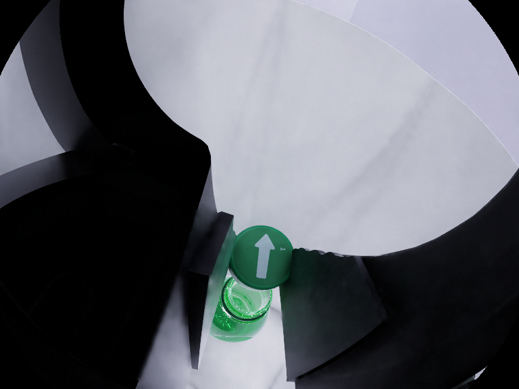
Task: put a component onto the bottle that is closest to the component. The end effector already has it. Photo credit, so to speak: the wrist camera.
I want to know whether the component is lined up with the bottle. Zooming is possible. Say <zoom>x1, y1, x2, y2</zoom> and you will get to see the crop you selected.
<zoom>190, 230, 320, 360</zoom>
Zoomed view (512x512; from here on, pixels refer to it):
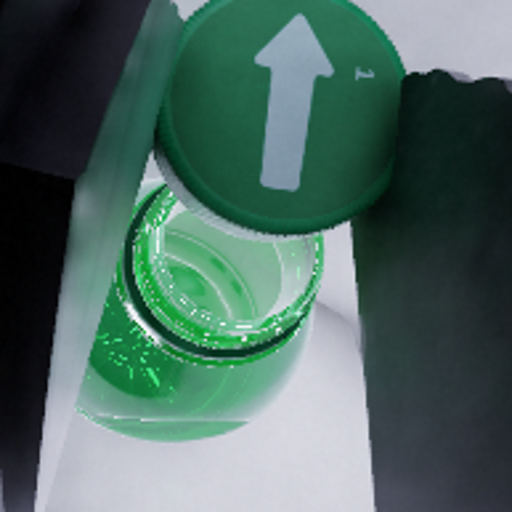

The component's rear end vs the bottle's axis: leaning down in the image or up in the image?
Down

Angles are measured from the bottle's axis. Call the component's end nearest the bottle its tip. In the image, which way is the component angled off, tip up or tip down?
Tip up

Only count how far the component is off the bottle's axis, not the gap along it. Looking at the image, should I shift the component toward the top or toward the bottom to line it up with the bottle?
Shift it toward the bottom of the image.

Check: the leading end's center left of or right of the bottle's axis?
Left

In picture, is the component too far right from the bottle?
No

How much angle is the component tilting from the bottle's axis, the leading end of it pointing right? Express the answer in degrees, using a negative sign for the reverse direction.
4

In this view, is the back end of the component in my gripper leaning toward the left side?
Yes
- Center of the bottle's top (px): (240, 245)
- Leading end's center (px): (269, 122)
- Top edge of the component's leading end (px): (273, 9)
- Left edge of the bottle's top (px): (151, 237)
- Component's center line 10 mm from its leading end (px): (285, 106)
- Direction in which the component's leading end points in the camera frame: [-0.19, 0.49, 0.85]
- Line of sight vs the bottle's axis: 18°
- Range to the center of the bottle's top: 11.1 cm
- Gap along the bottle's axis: 18.8 mm
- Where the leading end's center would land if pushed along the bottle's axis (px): (236, 169)
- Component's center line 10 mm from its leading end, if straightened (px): (291, 89)
